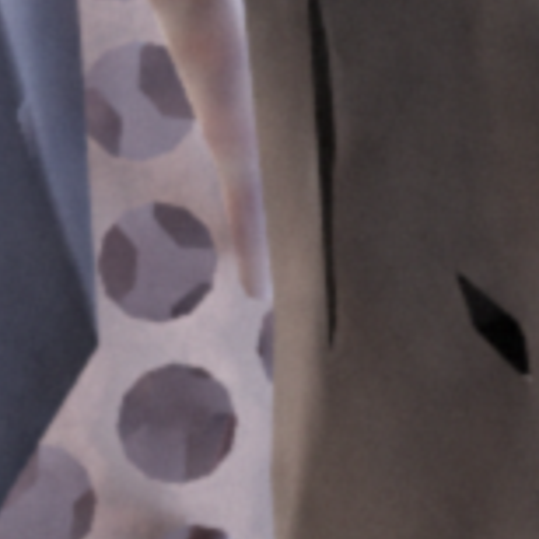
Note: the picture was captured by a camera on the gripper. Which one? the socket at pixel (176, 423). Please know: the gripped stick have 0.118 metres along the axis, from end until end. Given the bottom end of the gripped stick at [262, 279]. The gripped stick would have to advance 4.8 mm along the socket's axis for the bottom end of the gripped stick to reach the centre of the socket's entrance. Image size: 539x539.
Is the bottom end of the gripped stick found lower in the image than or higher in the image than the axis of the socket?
Higher
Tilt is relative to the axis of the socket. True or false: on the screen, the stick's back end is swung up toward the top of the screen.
True
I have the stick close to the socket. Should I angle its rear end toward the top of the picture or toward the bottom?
Bottom
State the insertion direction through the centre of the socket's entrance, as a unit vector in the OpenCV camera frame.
[0.01, 0.03, 1.00]
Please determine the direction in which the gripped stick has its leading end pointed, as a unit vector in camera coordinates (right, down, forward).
[0.01, 0.30, 0.96]
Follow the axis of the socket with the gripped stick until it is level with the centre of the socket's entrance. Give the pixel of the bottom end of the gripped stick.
[266, 269]
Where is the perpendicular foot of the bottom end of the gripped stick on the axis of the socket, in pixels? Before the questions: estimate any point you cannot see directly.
[170, 437]
